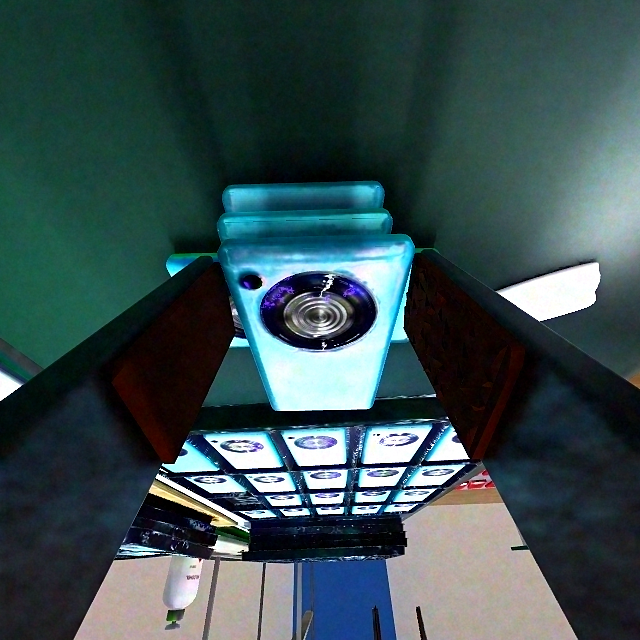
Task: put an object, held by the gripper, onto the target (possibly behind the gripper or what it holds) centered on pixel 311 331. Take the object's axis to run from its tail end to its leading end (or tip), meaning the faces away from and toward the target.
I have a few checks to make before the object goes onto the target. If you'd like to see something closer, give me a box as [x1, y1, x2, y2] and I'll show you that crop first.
[170, 130, 560, 520]
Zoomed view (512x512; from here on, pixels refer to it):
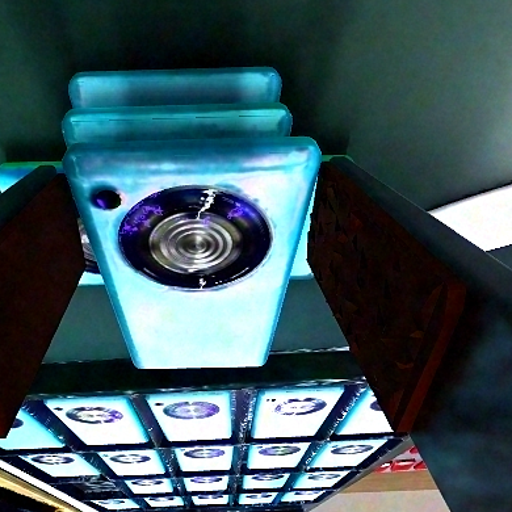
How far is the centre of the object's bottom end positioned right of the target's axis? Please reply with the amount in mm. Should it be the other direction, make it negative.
+3.6
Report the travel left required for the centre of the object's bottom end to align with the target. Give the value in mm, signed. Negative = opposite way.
+3.6
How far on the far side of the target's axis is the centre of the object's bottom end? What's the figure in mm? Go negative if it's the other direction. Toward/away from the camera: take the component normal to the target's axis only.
-0.1
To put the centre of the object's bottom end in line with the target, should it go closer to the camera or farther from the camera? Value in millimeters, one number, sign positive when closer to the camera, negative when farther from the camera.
-0.1
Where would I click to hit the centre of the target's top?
[185, 264]
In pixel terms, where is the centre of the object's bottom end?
[196, 281]
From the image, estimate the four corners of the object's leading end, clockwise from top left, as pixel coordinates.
[62, 140], [320, 132], [264, 353], [135, 356]
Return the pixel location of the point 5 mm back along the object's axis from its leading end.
[197, 294]
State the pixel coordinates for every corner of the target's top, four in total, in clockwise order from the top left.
[60, 126], [292, 119], [250, 336], [129, 340]
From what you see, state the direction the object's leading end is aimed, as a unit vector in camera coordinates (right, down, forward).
[-0.01, -0.75, 0.66]
